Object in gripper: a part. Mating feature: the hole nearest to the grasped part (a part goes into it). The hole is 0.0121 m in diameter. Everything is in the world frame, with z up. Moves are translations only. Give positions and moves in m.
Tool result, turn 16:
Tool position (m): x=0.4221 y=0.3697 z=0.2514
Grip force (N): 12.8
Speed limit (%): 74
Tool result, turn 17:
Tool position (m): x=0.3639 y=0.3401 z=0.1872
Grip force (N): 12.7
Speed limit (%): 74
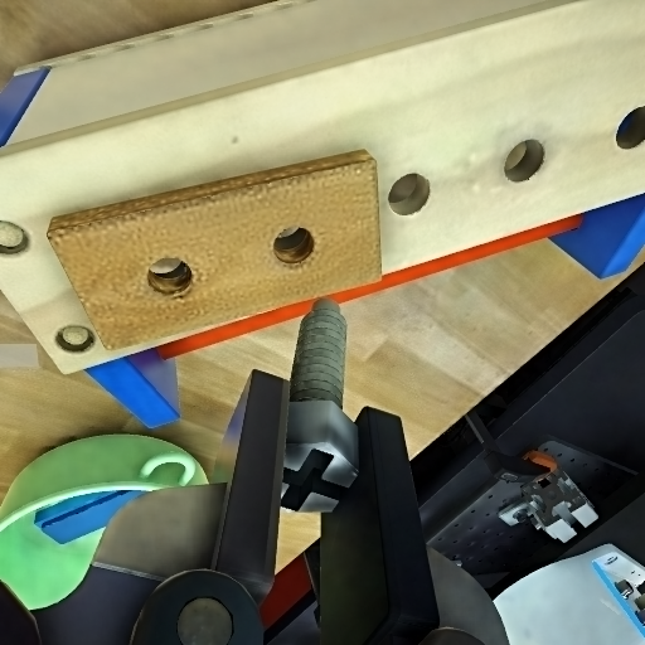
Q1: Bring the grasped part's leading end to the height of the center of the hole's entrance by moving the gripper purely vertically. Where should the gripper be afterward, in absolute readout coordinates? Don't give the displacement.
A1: x=0.3639 y=0.3401 z=0.1542
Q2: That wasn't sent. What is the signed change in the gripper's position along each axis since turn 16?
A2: x=-0.0582 y=-0.0296 z=-0.0642
